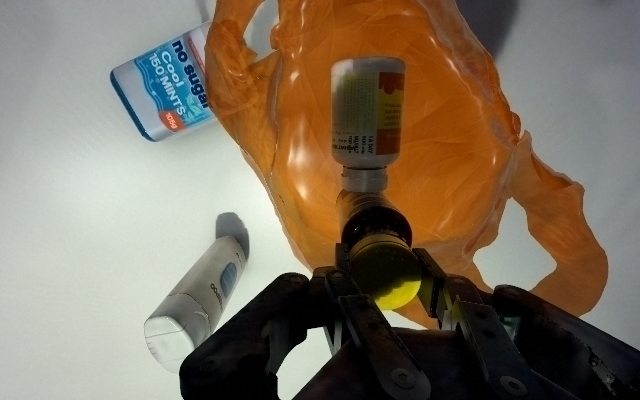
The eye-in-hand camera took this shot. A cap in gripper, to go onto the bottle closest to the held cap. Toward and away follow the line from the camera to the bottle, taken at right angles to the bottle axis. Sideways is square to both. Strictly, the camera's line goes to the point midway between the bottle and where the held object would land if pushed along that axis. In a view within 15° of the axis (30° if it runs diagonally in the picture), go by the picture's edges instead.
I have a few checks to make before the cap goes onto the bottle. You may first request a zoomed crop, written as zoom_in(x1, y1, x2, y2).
zoom_in(340, 160, 470, 290)
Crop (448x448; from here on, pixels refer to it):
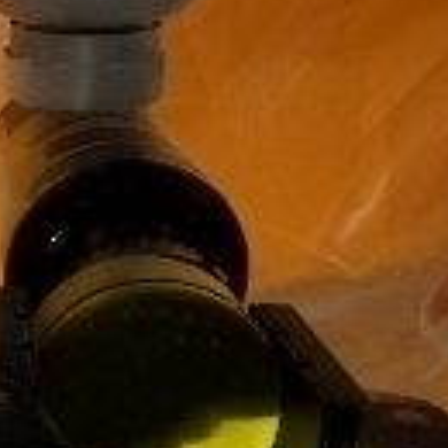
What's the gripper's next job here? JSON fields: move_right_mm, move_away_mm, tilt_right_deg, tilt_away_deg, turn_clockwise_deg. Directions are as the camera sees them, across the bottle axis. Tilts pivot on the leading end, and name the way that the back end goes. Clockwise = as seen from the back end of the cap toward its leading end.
{"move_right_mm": 4.4, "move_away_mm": 2.0, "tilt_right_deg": 0, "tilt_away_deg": 3, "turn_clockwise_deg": 0}
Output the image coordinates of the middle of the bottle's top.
[154, 337]
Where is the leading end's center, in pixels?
[137, 365]
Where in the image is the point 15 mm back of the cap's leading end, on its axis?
[155, 413]
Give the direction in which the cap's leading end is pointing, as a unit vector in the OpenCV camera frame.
[0.03, -0.25, 0.97]
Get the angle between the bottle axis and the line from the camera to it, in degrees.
32°
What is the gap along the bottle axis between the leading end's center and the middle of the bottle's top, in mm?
9 mm
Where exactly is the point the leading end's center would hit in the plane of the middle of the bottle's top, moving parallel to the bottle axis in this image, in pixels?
[126, 337]
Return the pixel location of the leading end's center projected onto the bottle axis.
[166, 365]
